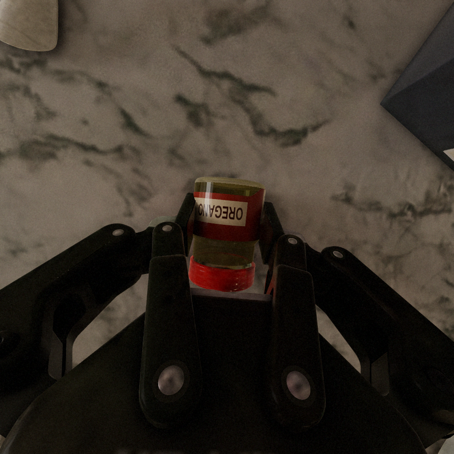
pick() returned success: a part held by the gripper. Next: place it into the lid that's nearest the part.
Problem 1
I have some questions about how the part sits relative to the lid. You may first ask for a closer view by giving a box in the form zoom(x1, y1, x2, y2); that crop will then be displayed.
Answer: zoom(180, 180, 310, 310)
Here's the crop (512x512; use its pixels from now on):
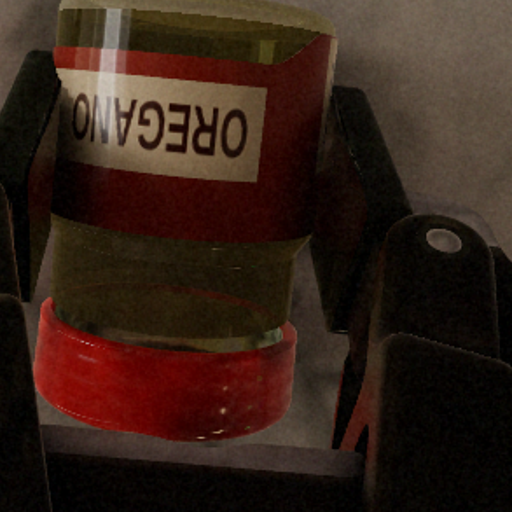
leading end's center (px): (170, 299)
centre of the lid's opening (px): (170, 313)
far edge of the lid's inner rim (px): (172, 285)
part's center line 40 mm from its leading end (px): (192, 59)
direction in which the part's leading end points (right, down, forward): [-0.09, 0.99, 0.13]
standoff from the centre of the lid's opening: 3.1 mm
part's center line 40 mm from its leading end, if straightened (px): (196, 60)
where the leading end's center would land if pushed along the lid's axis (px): (168, 317)
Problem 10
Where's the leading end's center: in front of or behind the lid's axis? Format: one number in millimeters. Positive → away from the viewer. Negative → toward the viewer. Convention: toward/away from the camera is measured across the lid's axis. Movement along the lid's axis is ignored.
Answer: -2.1
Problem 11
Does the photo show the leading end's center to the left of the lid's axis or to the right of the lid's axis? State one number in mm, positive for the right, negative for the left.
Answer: -0.2
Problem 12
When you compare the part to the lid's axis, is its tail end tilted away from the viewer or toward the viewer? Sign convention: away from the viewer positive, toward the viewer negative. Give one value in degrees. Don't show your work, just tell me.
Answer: -1
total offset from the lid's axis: 2.1 mm
